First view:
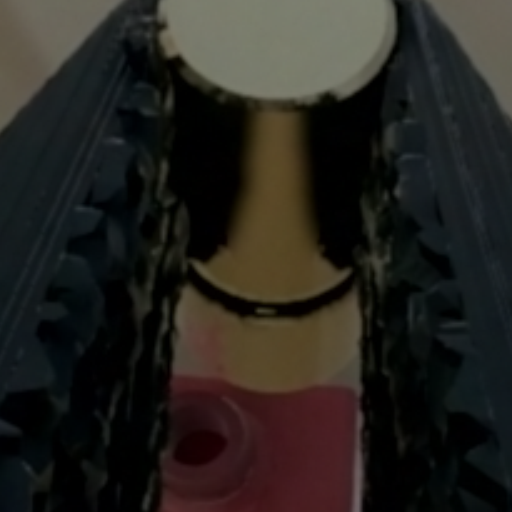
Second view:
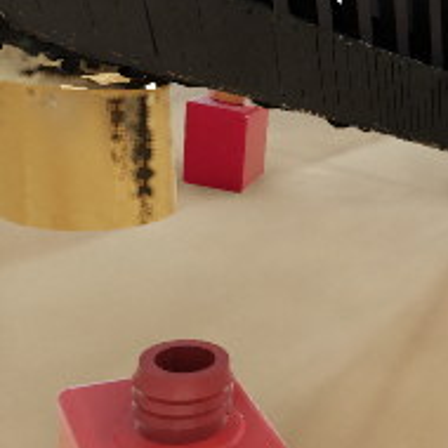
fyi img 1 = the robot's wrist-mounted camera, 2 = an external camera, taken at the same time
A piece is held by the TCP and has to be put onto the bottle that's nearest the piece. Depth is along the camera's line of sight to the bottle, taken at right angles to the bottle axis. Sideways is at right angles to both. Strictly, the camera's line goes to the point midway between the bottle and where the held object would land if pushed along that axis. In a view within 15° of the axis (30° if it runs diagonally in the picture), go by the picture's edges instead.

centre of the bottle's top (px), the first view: (194, 435)
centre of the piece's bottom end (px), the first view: (273, 306)
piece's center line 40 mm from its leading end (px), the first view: (276, 43)
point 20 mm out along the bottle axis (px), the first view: (168, 372)
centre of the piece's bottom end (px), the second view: (91, 205)
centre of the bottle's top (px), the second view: (185, 358)
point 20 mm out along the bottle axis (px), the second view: (192, 212)
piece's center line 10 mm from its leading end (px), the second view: (82, 120)
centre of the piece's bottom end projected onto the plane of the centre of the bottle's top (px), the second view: (92, 337)
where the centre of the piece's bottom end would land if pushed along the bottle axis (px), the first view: (284, 369)

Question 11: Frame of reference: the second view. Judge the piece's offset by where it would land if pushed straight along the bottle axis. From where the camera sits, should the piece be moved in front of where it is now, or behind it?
in front

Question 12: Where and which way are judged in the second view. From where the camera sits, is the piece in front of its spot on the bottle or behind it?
behind

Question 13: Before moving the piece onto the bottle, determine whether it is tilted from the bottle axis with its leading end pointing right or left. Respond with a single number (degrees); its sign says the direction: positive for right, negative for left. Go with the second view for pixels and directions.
+5

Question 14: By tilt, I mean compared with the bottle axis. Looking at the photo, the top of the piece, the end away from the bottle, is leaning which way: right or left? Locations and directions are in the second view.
left

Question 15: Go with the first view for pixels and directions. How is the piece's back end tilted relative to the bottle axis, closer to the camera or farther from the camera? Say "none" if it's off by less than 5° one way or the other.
none

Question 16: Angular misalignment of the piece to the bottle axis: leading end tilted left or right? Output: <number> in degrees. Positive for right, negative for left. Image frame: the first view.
-4

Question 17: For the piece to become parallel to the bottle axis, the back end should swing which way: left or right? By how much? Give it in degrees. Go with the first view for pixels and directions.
left, 4°
